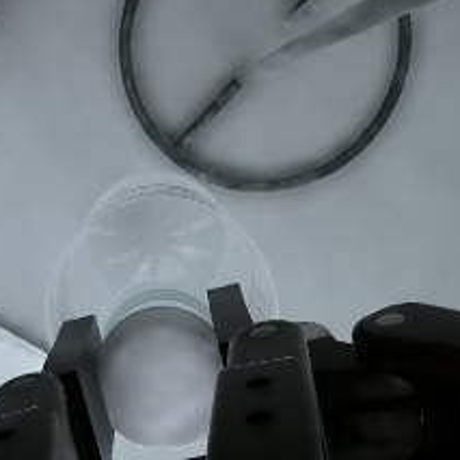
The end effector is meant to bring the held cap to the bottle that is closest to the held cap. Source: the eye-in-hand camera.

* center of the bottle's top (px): (162, 351)
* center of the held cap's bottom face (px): (162, 367)
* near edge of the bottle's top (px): (158, 289)
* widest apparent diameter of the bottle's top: 127 px
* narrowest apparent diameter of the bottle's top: 120 px
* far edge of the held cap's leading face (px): (167, 426)
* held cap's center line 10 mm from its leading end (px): (163, 388)
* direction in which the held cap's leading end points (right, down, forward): [0.03, -0.27, 0.96]
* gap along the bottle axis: 0.0105 m
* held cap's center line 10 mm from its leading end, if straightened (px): (164, 383)
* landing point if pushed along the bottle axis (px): (161, 353)
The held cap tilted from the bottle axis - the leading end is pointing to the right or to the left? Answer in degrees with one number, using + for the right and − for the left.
1
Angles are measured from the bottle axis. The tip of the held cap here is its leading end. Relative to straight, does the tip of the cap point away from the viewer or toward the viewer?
toward
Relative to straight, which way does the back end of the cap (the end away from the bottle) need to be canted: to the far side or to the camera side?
Camera side
